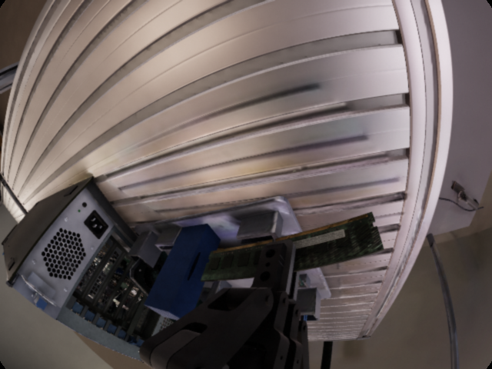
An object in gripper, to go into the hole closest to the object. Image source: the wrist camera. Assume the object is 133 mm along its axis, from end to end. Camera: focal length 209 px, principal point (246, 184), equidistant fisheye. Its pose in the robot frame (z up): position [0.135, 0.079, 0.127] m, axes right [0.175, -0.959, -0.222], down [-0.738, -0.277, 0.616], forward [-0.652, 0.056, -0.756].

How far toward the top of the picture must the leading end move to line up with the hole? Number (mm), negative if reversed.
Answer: 0

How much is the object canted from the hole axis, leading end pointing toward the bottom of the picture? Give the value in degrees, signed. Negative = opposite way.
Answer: 5

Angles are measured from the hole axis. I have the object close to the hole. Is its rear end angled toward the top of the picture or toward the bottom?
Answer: Top

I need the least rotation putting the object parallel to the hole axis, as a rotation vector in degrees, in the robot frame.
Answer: [-2, -2, -4]

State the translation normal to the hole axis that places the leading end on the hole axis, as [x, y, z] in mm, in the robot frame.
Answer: [0.1, 0.1, -0.3]
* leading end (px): (206, 265)
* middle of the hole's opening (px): (194, 265)
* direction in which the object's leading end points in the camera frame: [-0.85, 0.31, 0.43]
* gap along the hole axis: 14 mm
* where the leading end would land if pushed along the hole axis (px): (194, 265)
